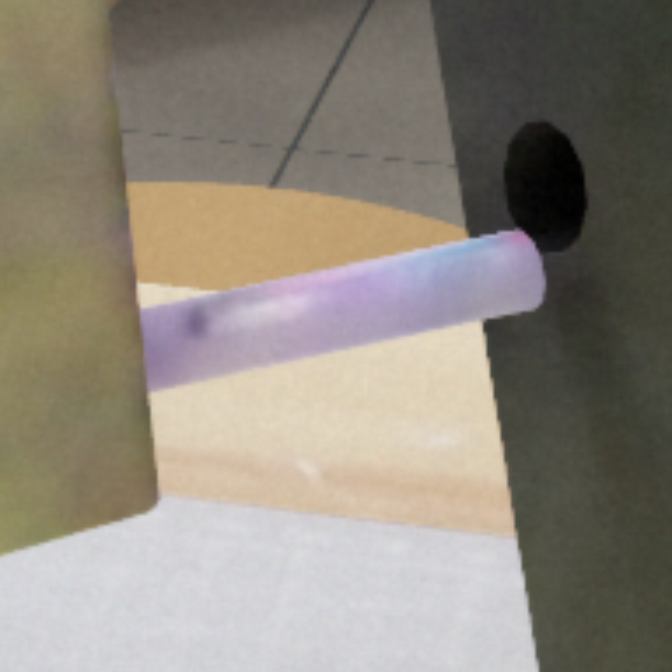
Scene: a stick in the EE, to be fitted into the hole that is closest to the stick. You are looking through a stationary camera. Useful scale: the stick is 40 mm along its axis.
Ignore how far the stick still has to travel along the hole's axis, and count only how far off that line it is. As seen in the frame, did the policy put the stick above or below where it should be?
Below
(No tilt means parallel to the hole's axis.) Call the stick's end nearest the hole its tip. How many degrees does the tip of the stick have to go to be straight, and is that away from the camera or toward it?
10°, away from the camera
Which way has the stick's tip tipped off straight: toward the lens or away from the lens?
Toward the lens, by 10°.
